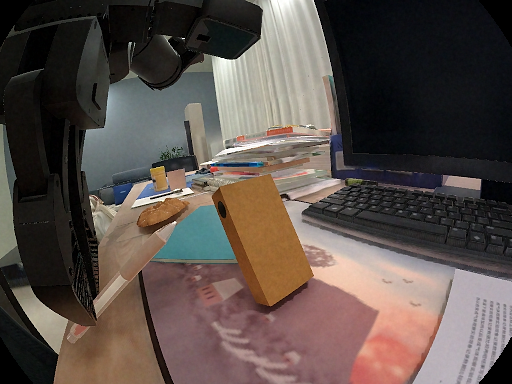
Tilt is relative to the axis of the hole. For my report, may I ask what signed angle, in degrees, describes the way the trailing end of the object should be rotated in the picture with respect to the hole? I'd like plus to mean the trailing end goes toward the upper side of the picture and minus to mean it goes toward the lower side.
+27°
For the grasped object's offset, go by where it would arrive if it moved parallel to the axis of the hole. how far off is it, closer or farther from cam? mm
closer, 5 mm
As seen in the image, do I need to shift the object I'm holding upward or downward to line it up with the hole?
downward
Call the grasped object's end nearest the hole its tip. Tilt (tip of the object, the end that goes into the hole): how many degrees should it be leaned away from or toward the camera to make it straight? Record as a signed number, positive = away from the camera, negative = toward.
13°
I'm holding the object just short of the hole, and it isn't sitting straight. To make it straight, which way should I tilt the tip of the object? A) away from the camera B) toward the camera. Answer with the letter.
A
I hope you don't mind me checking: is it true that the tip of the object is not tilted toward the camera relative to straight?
No
